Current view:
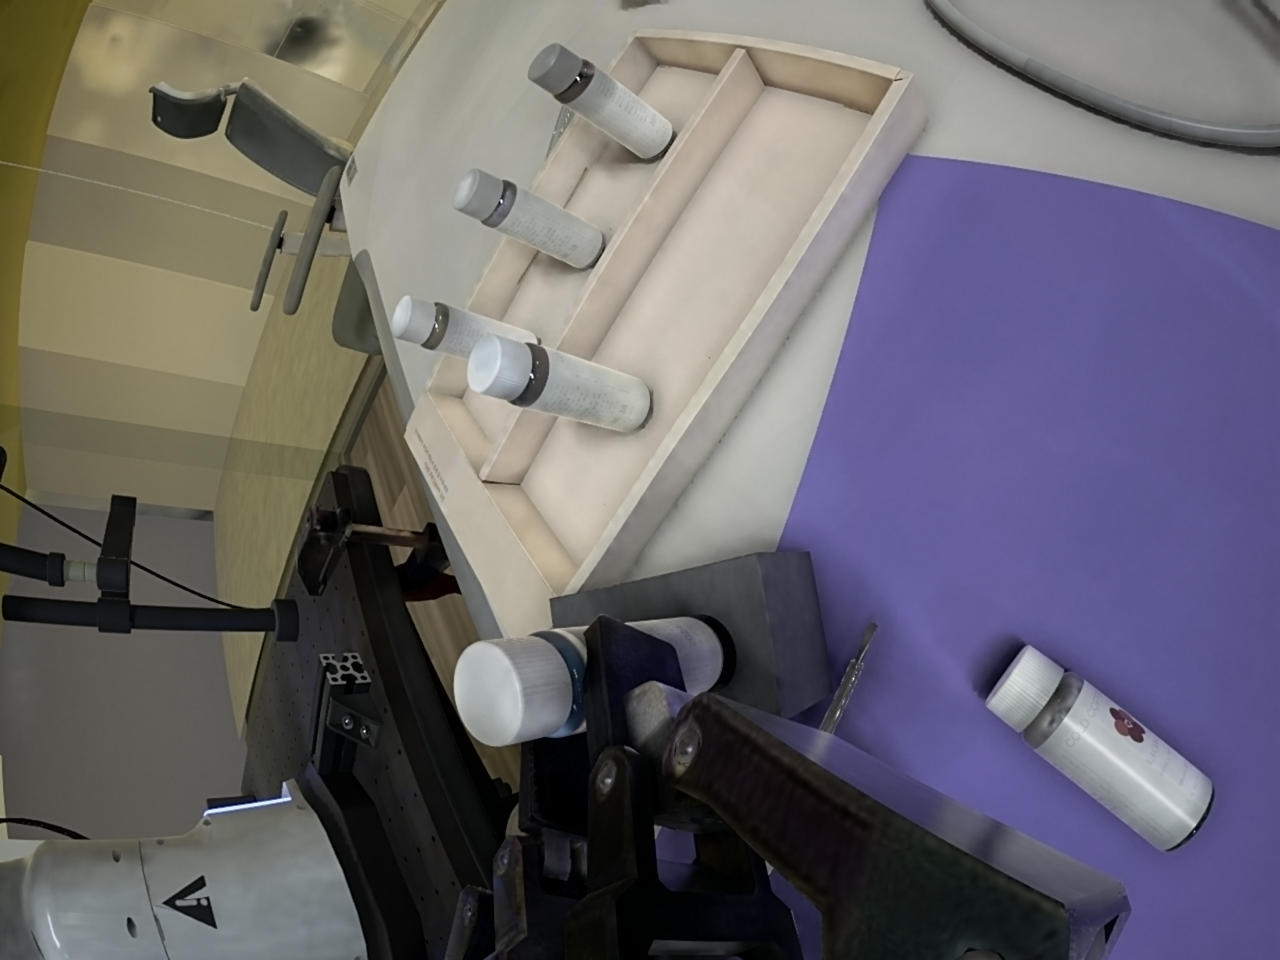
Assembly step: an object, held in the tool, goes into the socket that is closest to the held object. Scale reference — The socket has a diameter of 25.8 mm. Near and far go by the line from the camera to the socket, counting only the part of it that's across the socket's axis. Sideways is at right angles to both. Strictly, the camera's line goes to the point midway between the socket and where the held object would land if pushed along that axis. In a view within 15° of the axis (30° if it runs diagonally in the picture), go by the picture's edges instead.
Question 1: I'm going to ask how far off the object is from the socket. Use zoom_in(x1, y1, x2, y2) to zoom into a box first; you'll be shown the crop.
zoom_in(370, 380, 800, 810)
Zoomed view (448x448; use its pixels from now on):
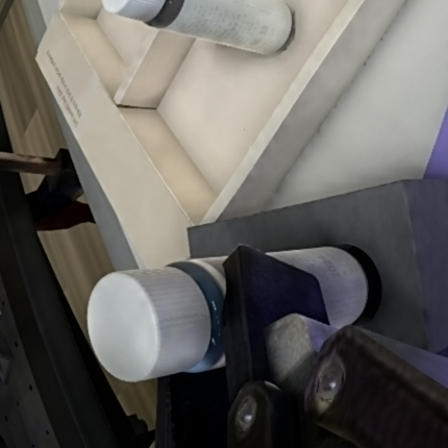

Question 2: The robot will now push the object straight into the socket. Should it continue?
Not yet. Tilt the object's tail end 6 degrees away from the camera, pivoting on its leading end. Then push it straight in.

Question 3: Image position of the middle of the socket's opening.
(344, 286)

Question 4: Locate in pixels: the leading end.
(333, 287)

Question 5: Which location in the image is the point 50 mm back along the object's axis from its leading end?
(218, 311)

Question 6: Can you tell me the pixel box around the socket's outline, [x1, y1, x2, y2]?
[309, 243, 381, 329]

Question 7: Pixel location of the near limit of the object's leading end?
(369, 278)

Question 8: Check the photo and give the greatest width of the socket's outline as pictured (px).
87 px

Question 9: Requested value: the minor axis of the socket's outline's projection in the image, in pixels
71 px

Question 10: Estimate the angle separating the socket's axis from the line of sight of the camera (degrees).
36 degrees

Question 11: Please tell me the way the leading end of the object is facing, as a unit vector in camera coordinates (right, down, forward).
[0.57, 0.15, 0.80]

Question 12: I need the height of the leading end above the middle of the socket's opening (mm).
4.9 mm

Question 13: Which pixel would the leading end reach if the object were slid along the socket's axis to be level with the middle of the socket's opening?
(343, 285)

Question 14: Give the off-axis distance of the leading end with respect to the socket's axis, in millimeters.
0.5 mm
